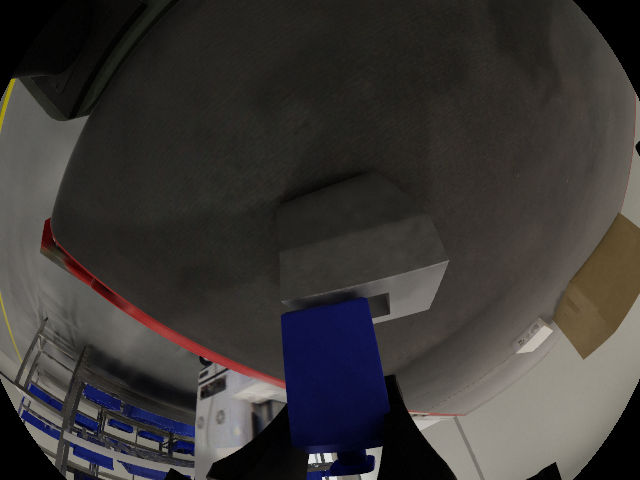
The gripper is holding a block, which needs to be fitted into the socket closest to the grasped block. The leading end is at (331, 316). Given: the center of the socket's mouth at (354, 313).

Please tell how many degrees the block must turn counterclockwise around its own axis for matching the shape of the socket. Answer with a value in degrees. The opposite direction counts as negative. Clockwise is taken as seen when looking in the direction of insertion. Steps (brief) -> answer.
Across its leading end, its midline runs from (295, 323) to (368, 308)
Matched to the socket, that would run from (295, 323) to (368, 307)
So it's rolled about 2° clockwise
Answer: 2
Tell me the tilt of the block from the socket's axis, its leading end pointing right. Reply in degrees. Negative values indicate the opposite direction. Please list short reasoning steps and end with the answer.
Leading end at (331, 316)
50 mm back along its center line: (343, 401)
If it were straight, that would be at (342, 401)
The difference has a component of 1.1 px right
At about 1.9 px/mm, that's 1.1 / 1.9 = 0.6 mm
Its back end leans asin(0.6 / 50) = 1° that way, so its leading end points left
Answer: -1
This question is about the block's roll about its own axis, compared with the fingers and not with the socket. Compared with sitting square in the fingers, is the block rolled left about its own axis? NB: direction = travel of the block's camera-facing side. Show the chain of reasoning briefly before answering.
Across its leading end, its midline runs from (295, 323) to (368, 308)
Square in the fingers, that would run from (297, 324) to (367, 306)
So it's rolled about 10° right
Answer: no
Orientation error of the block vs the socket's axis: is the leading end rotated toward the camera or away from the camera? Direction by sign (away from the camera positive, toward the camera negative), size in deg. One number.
1
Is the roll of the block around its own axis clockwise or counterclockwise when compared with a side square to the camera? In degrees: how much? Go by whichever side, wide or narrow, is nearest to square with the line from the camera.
9 deg counterclockwise
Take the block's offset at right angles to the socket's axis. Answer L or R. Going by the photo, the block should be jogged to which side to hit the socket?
R
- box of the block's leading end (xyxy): [280, 294, 370, 331]
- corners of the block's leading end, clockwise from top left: (280, 311), (365, 294), (370, 318), (306, 331)
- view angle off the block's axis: 72 deg
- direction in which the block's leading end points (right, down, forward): [-0.12, -0.79, 0.60]
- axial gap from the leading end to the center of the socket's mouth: 5.4 mm
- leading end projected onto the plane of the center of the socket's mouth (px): (329, 308)
